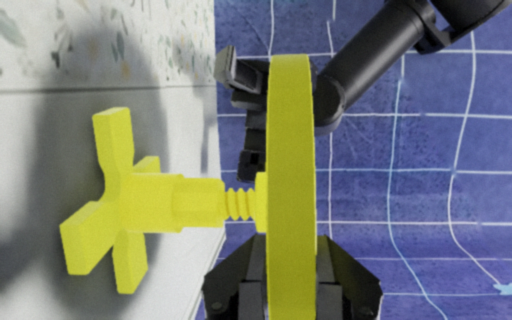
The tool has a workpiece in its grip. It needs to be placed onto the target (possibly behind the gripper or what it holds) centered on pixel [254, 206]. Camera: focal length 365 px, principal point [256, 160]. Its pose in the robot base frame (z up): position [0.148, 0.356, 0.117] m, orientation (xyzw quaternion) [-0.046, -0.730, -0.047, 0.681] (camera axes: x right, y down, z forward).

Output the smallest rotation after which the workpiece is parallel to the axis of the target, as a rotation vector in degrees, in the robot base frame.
[-1, -2, 0]
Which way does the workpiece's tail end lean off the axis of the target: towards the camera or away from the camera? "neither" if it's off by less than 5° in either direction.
neither
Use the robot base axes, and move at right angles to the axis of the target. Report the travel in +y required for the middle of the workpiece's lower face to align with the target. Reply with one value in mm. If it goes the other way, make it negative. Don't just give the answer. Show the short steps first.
Move down in the image ≈ 2.8 mm, along [0.25, 0.97, 0.00]
Move away from the camera ≈ -1.8 mm, along [-0.97, 0.25, 0.00]
y: 2.8 × 0.97 + -1.8 × 0.25 = 2.3 mm
=> +2.3
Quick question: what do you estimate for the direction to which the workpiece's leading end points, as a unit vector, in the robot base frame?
[-0.03, 0.02, -1.00]
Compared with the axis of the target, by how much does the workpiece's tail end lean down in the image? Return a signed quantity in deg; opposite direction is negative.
-1
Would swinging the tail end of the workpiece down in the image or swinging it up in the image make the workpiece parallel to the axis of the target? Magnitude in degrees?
Down, 1°
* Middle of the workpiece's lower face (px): [257, 201]
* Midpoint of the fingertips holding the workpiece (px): [290, 261]
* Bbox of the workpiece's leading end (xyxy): [254, 172, 260, 232]
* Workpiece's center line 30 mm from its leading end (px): [301, 201]
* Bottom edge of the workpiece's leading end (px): [257, 232]
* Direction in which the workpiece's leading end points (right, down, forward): [-1.00, 0.01, 0.10]
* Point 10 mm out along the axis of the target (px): [269, 206]
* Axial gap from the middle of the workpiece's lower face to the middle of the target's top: 1.7 mm
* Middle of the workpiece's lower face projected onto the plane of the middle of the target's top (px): [255, 201]
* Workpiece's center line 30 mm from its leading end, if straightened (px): [301, 202]
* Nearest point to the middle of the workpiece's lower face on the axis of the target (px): [257, 206]
